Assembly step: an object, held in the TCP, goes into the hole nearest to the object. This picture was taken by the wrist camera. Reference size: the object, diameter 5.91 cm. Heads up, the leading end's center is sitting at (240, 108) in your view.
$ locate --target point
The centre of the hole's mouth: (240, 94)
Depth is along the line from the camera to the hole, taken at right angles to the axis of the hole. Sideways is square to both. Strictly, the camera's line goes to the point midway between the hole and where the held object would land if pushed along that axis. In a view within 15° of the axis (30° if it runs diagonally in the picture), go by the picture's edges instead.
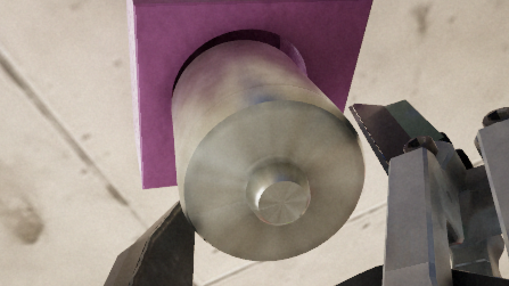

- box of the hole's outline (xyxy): [171, 29, 306, 149]
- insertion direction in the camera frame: [-0.22, -0.59, 0.78]

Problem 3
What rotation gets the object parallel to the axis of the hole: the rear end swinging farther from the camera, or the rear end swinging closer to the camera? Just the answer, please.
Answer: farther
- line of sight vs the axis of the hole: 36 degrees
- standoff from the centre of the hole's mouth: 9.7 mm
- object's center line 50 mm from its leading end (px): (263, 160)
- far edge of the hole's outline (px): (262, 141)
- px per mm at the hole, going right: 2.3
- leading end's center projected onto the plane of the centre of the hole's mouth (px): (234, 96)

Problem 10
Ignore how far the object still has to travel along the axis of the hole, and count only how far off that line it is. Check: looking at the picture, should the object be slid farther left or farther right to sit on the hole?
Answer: Farther right

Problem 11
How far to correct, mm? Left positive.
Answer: -2.7 mm
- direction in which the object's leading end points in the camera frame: [-0.11, -0.40, 0.91]
